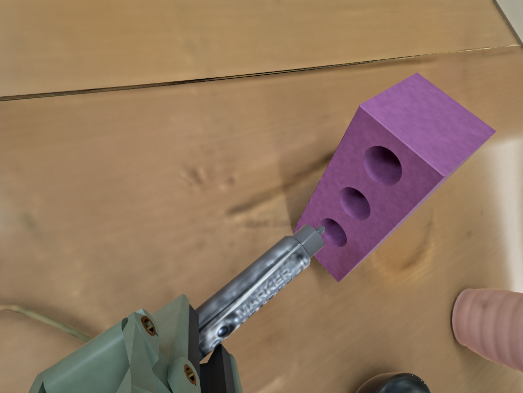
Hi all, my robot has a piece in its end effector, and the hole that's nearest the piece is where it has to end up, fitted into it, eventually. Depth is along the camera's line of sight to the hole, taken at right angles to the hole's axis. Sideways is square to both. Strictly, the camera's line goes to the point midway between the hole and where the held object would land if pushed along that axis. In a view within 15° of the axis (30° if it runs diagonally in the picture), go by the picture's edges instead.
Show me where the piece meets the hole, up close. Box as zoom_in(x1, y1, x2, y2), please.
zoom_in(210, 120, 440, 350)
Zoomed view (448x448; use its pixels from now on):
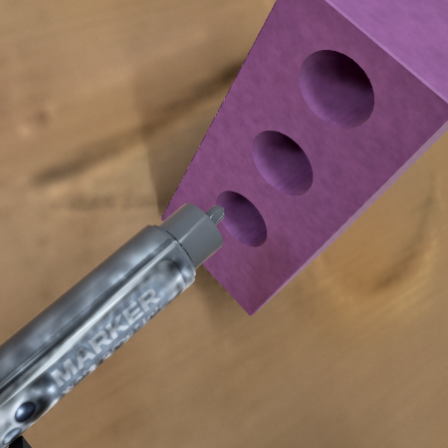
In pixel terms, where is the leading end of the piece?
(222, 208)
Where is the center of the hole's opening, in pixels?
(281, 163)
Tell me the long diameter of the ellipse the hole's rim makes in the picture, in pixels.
75 px
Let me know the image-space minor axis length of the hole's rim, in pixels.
48 px
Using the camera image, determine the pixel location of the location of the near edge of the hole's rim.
(301, 148)
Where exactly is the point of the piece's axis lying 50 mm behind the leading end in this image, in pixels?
(79, 330)
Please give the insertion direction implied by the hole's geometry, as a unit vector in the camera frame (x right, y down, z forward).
[0.75, -0.47, 0.47]
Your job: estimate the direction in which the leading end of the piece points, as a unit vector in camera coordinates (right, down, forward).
[0.76, -0.58, 0.29]
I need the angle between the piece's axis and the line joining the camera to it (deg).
68°
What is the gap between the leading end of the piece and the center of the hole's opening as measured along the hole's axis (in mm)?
25.4 mm
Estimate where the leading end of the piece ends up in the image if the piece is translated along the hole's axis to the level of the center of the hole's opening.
(281, 163)
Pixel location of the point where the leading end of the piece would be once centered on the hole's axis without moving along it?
(222, 208)
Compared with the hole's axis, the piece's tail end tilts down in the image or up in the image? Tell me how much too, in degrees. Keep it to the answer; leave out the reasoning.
down, 3°
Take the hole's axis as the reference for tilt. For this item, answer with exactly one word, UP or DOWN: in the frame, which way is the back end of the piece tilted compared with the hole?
DOWN
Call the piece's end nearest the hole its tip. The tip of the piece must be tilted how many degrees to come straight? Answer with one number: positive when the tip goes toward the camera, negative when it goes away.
-12°
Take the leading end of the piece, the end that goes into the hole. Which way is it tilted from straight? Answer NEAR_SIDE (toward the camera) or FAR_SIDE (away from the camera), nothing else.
NEAR_SIDE
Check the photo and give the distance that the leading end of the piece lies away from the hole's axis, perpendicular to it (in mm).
0.2 mm
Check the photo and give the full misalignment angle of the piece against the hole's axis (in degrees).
12°
